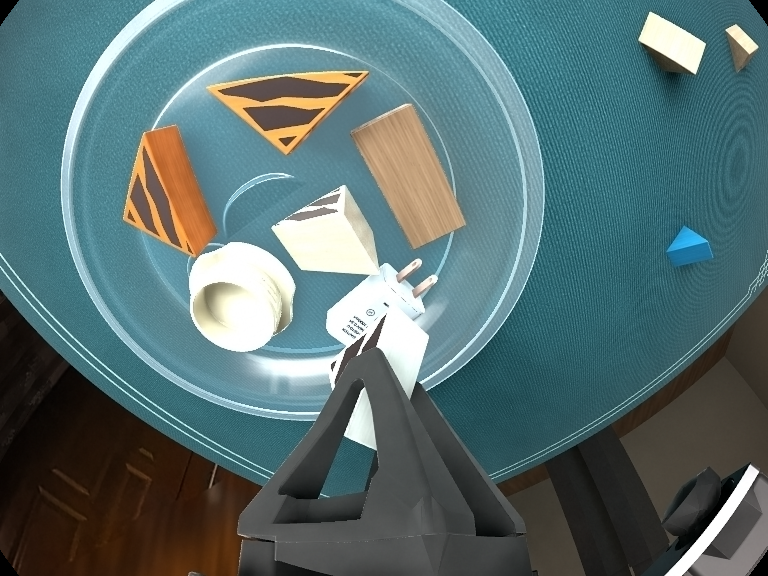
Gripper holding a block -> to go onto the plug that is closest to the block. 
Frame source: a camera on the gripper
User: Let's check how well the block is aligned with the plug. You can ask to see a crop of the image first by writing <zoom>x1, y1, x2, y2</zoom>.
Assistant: <zoom>290, 240, 460, 410</zoom>
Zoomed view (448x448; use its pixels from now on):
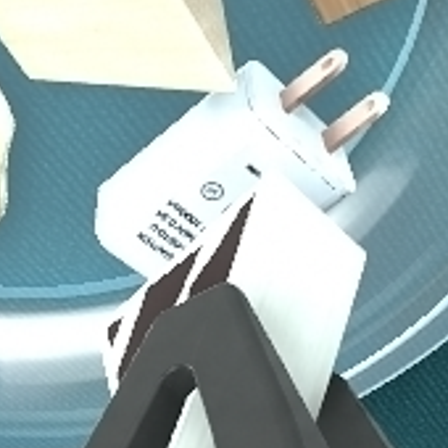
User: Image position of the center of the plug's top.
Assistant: (225, 220)
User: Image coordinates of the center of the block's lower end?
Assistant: (233, 290)
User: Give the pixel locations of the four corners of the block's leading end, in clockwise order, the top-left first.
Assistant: (94, 327), (273, 165), (366, 252), (200, 395)
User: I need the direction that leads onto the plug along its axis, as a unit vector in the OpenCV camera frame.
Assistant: [-0.09, -0.54, 0.84]
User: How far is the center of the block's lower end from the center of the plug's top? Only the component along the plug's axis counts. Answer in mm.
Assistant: 17 mm
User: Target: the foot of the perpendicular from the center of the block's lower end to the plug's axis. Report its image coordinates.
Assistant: (232, 283)
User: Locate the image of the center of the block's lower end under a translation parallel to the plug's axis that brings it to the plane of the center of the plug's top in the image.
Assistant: (227, 227)
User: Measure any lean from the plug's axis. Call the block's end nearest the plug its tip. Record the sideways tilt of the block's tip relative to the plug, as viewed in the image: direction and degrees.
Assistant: Left, 12.0°
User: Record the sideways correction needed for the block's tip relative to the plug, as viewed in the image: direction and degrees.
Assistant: Right, 12.0°
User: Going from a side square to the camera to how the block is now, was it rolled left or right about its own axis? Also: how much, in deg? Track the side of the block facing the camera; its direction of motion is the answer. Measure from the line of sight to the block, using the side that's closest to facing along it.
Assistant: Left, 21.8°
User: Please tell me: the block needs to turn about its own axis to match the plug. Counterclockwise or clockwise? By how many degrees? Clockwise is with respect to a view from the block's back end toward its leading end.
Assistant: Counterclockwise, 2.6°
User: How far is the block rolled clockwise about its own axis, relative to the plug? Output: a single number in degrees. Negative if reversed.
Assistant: 2.6
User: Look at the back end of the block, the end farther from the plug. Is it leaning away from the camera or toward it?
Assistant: Toward it
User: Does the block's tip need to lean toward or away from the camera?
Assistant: It needs to lean toward the camera.
